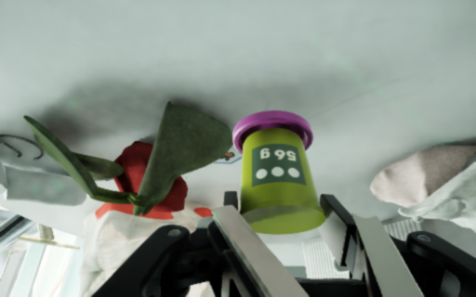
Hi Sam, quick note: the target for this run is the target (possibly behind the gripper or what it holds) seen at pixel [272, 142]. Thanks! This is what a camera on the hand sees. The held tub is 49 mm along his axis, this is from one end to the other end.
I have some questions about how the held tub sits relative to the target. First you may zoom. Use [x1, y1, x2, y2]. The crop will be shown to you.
[210, 70, 370, 230]
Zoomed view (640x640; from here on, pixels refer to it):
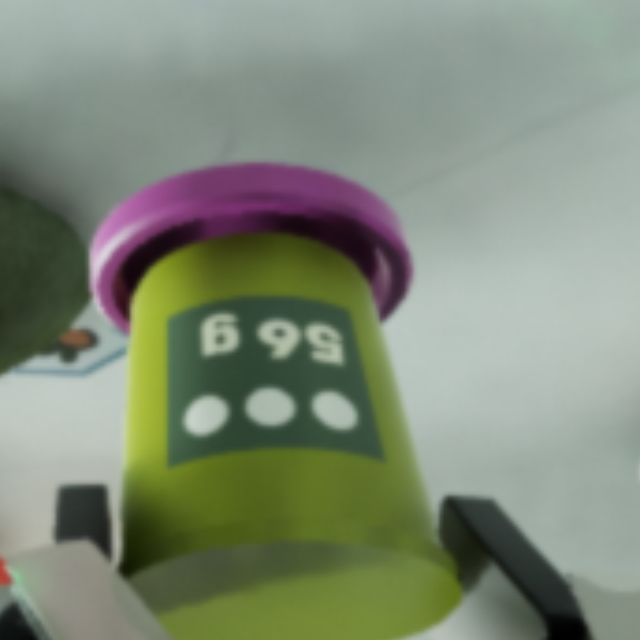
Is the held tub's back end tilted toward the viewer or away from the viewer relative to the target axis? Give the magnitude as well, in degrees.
Toward, 2°
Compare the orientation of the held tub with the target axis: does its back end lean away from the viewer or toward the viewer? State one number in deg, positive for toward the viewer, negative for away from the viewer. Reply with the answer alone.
2
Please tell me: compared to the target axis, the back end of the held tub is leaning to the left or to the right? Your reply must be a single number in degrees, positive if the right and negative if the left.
1
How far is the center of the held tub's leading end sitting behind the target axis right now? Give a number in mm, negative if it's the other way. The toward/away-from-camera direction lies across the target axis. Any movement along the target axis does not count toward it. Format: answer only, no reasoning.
0.3
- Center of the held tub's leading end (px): (249, 300)
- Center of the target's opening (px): (250, 292)
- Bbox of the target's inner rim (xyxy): [115, 213, 387, 356]
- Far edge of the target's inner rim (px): (252, 356)
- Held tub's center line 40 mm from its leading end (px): (265, 540)
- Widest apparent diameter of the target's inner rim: 272 px
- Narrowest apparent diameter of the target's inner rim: 141 px
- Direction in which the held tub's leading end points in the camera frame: [0.01, -0.84, 0.54]
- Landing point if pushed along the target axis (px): (249, 293)
